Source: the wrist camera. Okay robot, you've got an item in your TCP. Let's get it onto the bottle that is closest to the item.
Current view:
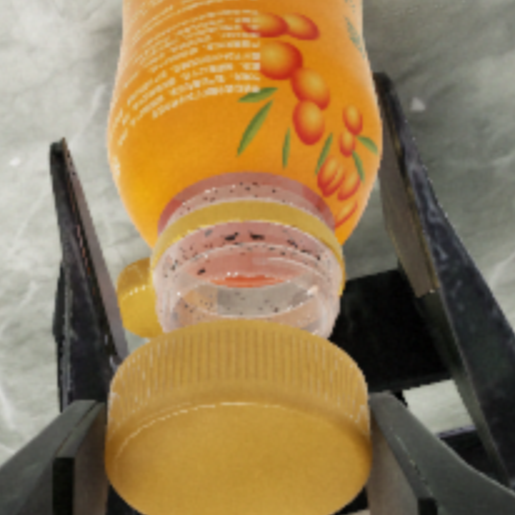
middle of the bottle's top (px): (248, 324)
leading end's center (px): (238, 401)
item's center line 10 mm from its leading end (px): (238, 457)
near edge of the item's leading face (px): (236, 318)
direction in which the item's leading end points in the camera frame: [-0.01, -0.69, 0.72]
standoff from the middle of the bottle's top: 30.7 mm

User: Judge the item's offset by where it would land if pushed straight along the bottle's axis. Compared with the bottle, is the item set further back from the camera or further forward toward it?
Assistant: Further forward

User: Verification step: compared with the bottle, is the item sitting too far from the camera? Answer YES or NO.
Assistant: NO

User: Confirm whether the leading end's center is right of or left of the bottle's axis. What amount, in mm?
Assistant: left, 1.9 mm

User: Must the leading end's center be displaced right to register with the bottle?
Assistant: yes

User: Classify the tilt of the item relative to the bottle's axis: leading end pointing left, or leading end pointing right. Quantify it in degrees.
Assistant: 0°

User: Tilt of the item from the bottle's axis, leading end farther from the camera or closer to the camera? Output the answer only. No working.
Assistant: farther
